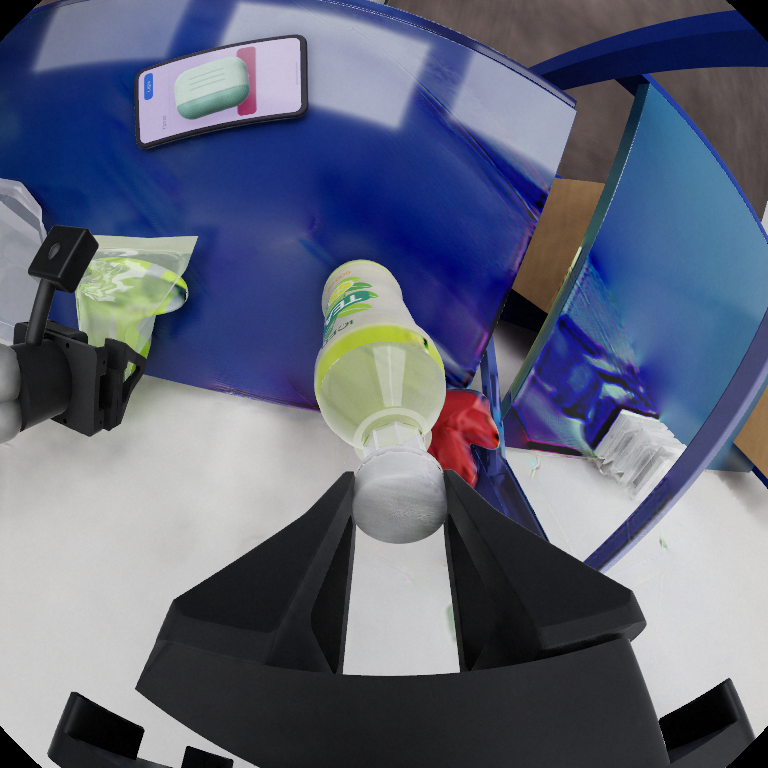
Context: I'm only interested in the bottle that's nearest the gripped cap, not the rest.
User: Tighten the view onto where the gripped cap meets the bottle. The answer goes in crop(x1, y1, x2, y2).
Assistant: crop(330, 370, 480, 520)
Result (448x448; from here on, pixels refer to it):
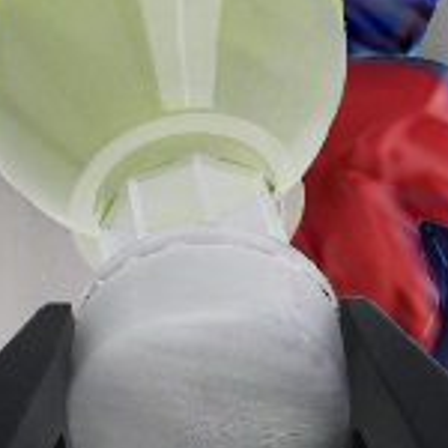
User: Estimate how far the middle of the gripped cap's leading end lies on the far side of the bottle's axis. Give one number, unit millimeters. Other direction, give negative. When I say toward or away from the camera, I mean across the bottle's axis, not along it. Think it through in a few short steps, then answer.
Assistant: Leading end at (207, 335), bottle at (206, 287)
Gap along the axis ≈ 11.0 mm
Pushed straight on, it lands at (192, 270)
Its miss has a component of 19.7 px closer to the camera
Scale that way ≈ 5.54 px/mm
Offset = 19.7 / 5.54 = 3.6 mm
Answer: -3.6
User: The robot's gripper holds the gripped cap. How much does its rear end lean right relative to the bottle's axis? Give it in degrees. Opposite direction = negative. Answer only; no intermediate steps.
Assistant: -8
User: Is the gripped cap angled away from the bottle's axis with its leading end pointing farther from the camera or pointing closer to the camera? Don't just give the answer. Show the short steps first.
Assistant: Leading end at (207, 335)
10 mm back along its center line: (207, 392)
If it were straight, that would be at (223, 402)
The difference has a component of 10.8 px closer to the camera
At about 5.52 px/mm, that's 10.8 / 5.52 = 2.0 mm
Its rear end leans asin(2.0 / 10) = 12° that way, so its leading end points farther from the camera
Answer: Farther
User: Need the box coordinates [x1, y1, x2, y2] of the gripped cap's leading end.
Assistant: [75, 224, 340, 431]
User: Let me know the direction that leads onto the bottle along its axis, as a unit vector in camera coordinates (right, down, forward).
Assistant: [-0.14, -0.53, 0.84]
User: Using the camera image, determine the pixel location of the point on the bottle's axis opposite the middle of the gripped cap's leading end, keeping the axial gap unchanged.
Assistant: (222, 352)
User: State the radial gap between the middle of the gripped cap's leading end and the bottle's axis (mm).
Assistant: 3.8
